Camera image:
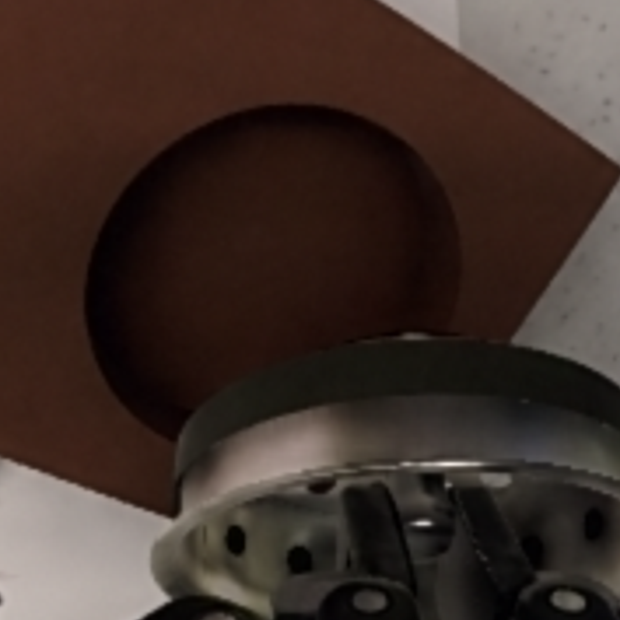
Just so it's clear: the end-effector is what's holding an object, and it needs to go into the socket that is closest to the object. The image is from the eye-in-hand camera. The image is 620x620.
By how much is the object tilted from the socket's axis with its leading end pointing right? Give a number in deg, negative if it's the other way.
13
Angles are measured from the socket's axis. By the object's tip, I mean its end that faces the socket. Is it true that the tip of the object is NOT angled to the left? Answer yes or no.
yes
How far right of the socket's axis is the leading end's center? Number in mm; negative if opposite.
10.3
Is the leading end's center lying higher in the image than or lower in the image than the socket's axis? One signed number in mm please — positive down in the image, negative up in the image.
0.0
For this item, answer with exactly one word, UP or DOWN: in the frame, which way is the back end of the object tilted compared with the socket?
DOWN
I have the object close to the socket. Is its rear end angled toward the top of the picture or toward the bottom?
Bottom
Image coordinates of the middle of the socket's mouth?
(281, 294)
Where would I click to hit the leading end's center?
(408, 398)
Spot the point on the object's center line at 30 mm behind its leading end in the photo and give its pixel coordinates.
(416, 568)
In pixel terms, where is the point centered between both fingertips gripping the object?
(412, 537)
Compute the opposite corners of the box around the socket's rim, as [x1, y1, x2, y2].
[85, 104, 460, 459]
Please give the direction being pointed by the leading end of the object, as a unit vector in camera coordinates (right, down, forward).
[0.04, -0.87, 0.49]
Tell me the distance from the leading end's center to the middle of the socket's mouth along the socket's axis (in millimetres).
43.8 mm
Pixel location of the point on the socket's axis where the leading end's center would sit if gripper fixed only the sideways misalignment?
(350, 405)
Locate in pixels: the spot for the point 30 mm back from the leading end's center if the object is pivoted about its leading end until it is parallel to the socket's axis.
(481, 501)
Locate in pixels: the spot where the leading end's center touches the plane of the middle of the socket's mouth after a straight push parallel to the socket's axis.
(330, 290)
